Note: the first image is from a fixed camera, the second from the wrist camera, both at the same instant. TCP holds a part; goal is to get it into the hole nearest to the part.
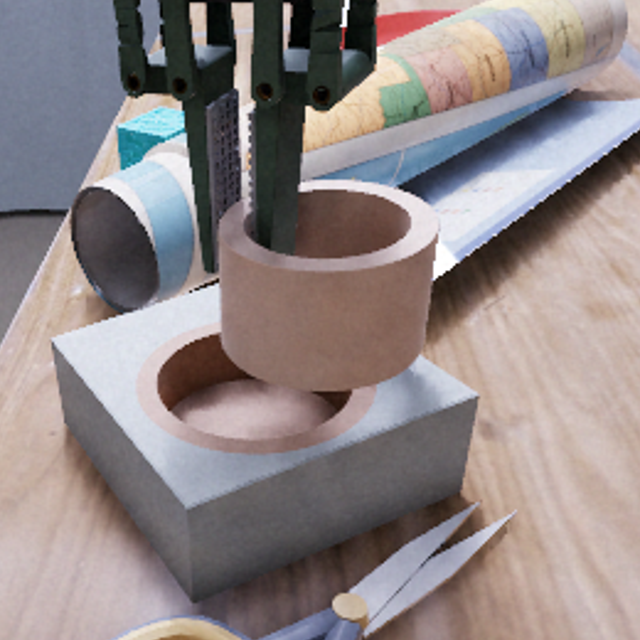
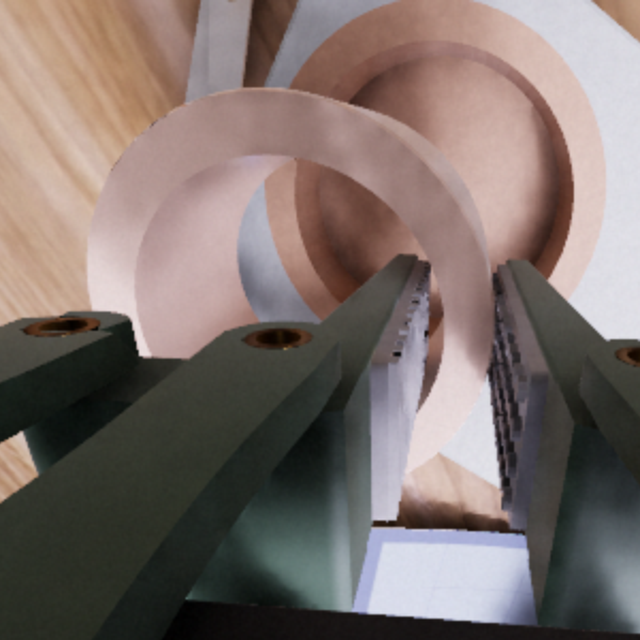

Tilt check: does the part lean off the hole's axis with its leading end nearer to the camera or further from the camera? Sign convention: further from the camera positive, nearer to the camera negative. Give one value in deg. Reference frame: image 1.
0
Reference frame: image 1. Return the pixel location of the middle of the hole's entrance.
[252, 379]
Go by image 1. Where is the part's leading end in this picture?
[319, 335]
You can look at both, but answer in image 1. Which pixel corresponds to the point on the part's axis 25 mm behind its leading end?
[322, 280]
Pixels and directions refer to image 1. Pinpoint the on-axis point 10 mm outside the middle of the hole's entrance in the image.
[252, 359]
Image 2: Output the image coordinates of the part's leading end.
[344, 272]
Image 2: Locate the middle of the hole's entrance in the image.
[431, 210]
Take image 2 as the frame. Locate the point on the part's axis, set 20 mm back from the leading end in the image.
[326, 290]
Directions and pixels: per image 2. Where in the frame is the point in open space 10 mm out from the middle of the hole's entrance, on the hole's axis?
[429, 215]
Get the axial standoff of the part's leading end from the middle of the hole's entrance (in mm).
19.6
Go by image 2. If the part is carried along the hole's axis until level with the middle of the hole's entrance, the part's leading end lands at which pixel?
[357, 258]
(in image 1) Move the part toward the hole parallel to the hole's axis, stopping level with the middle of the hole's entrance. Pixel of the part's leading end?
[317, 374]
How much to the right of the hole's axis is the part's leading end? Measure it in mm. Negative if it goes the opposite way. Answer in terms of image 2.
-22.8
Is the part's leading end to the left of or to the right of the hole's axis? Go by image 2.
left
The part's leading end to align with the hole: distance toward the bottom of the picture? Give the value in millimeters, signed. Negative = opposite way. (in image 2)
-13.8
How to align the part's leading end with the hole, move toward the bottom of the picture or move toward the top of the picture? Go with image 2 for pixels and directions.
up
